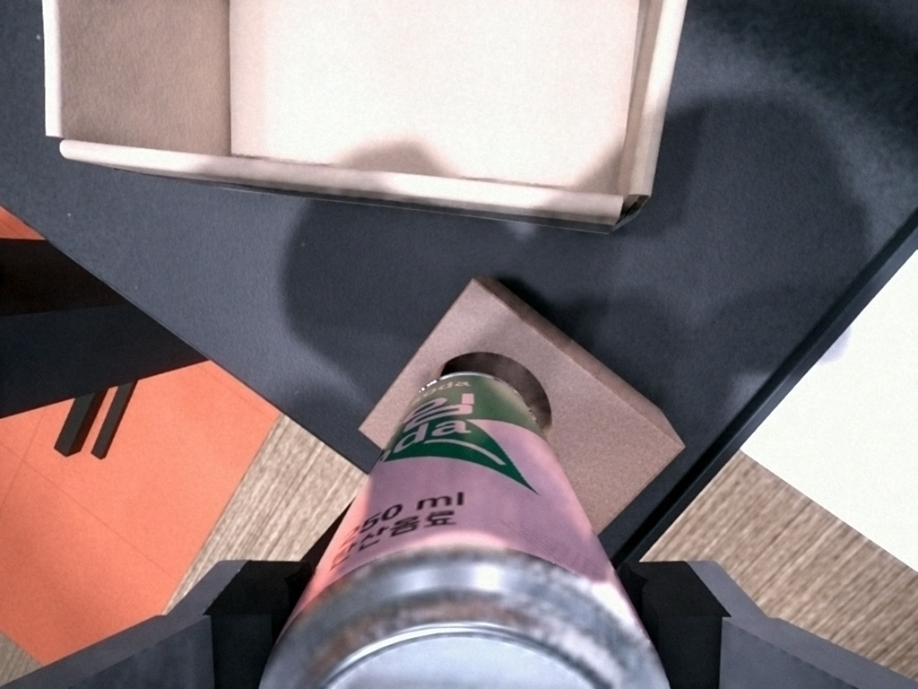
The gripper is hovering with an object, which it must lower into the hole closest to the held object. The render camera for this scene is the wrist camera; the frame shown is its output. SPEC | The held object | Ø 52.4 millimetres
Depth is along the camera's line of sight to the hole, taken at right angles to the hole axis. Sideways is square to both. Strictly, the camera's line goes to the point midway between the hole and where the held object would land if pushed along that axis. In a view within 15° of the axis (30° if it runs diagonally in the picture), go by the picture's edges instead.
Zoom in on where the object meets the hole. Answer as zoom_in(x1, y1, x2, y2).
zoom_in(130, 229, 590, 689)
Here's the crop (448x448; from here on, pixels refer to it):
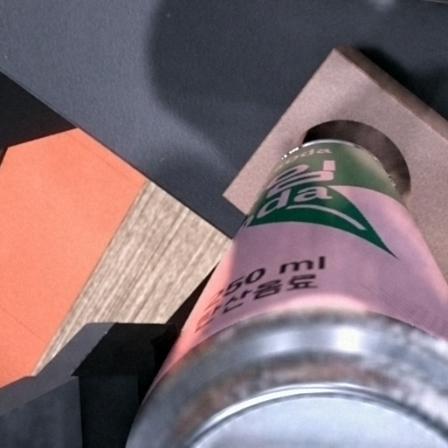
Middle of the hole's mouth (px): x=344, y=184
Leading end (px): x=329, y=205
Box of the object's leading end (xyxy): [262, 138, 396, 270]
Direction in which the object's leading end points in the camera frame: [0.02, -0.11, 0.99]
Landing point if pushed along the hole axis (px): x=335, y=193
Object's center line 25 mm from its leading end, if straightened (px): x=315, y=230
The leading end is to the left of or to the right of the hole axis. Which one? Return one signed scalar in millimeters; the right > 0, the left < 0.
-1.5
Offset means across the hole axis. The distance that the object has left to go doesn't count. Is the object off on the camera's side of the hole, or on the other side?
the other side
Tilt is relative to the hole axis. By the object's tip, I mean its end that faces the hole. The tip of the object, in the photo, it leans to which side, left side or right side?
left
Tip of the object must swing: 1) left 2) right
2
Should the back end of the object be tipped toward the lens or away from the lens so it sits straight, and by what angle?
Away from the lens, 7°
